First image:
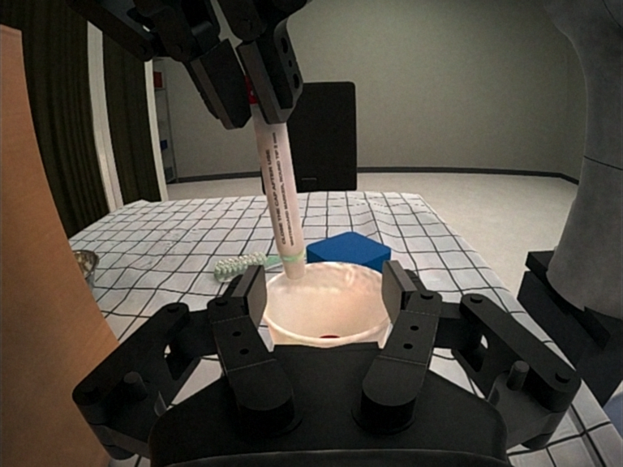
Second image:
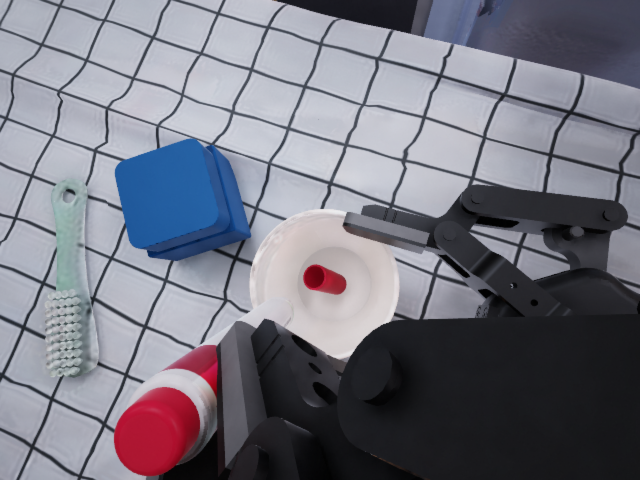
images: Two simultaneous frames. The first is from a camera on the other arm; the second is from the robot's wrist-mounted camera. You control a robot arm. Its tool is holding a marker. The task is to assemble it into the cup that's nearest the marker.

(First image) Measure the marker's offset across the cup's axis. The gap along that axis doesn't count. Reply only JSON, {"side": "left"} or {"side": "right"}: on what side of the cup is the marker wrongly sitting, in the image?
{"side": "left"}

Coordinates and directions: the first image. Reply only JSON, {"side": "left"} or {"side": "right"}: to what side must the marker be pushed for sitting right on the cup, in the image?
{"side": "right"}

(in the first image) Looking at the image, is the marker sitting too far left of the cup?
Yes

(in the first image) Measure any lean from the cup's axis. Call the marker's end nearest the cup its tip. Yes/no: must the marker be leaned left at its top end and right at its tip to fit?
no

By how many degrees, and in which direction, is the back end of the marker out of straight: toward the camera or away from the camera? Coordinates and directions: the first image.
3°, toward the camera

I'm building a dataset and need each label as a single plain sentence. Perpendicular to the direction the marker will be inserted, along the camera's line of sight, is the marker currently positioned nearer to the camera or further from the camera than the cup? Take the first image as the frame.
It is positioned further from the camera.
